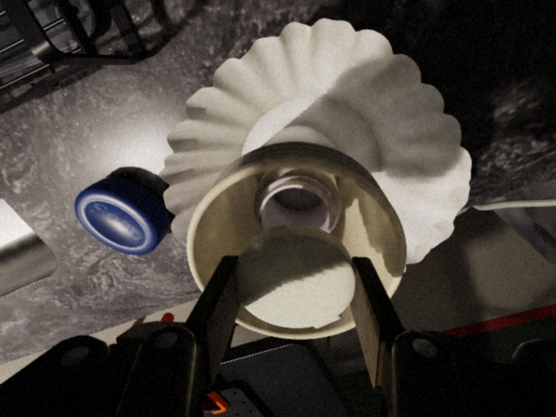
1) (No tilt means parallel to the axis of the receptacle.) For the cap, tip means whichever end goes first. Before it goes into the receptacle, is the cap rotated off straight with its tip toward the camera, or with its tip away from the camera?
It's rotated with its tip toward the camera.
